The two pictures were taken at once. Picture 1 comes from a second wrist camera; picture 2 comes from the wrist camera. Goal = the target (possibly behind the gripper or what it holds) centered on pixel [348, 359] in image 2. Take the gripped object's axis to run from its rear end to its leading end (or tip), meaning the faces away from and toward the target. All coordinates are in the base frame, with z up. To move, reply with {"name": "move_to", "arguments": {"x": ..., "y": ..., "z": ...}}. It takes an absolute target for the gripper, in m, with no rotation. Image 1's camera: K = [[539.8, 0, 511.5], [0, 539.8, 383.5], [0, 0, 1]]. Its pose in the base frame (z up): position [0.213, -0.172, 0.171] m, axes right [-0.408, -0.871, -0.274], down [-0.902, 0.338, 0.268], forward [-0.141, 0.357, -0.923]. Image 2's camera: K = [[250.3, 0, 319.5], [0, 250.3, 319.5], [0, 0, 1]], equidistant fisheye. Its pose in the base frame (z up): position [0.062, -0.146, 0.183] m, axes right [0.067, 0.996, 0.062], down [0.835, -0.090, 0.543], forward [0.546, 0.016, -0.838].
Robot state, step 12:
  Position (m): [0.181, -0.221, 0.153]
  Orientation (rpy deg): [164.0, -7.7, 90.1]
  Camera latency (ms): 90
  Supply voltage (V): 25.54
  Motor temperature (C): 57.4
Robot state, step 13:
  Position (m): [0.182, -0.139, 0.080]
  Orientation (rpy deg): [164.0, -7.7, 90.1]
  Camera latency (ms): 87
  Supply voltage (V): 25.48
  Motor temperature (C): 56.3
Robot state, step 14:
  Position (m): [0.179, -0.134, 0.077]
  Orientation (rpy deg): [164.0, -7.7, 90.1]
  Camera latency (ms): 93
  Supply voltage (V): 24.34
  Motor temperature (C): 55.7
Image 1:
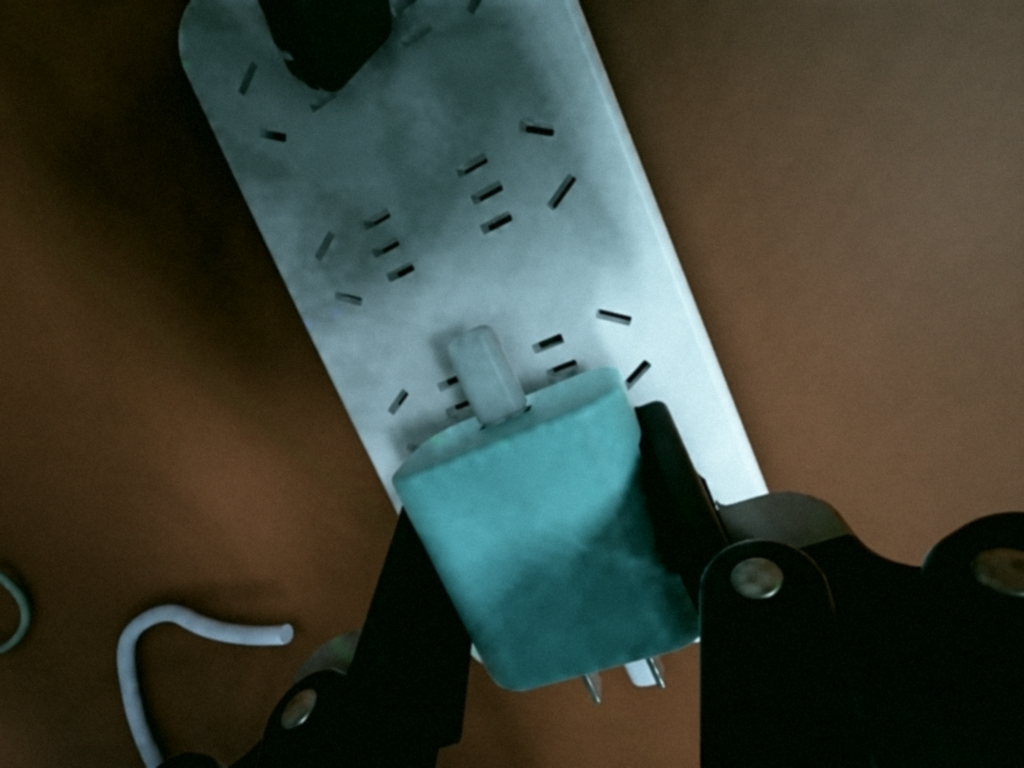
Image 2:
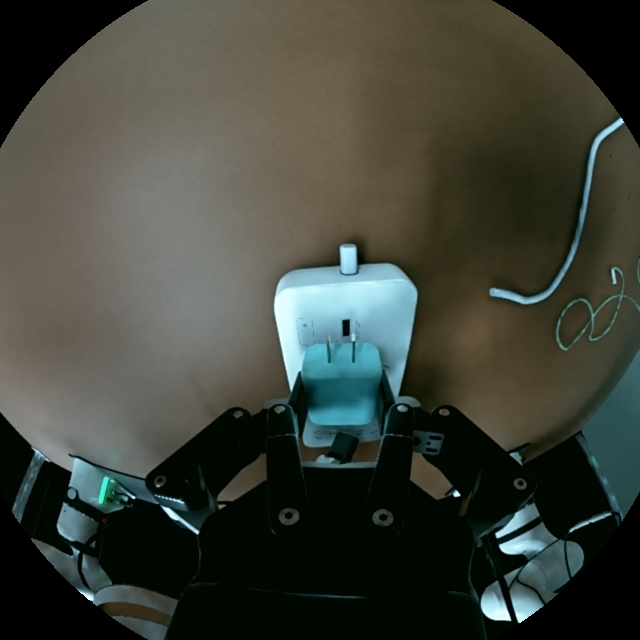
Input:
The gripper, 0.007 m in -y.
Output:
{"name": "move_to", "arguments": {"x": 0.179, "y": -0.141, "z": 0.077}}
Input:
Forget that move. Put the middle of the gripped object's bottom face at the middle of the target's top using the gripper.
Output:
{"name": "move_to", "arguments": {"x": 0.183, "y": -0.128, "z": 0.065}}
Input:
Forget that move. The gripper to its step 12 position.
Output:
{"name": "move_to", "arguments": {"x": 0.181, "y": -0.221, "z": 0.153}}
